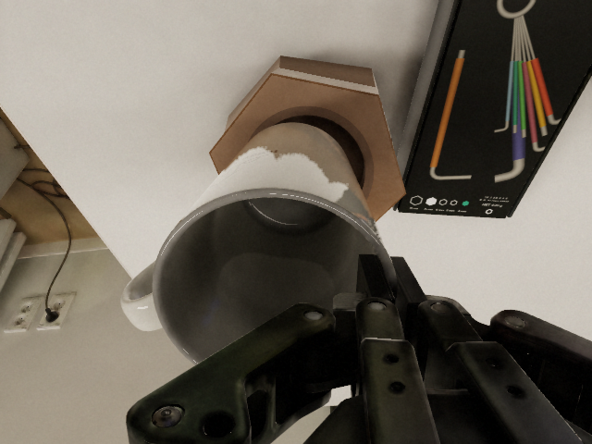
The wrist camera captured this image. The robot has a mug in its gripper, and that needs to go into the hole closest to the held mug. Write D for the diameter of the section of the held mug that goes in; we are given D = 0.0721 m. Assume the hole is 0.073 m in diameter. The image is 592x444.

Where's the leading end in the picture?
(293, 180)

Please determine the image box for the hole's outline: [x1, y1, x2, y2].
[250, 115, 365, 225]

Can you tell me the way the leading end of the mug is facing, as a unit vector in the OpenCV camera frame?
[0.05, -0.42, 0.91]

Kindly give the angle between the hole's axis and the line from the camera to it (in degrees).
18°

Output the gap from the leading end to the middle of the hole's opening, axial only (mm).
14.9 mm

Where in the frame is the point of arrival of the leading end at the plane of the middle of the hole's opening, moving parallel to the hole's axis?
(295, 172)

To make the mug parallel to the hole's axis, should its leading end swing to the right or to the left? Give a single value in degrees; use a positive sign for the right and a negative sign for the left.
4

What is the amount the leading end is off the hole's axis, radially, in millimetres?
7.0 mm
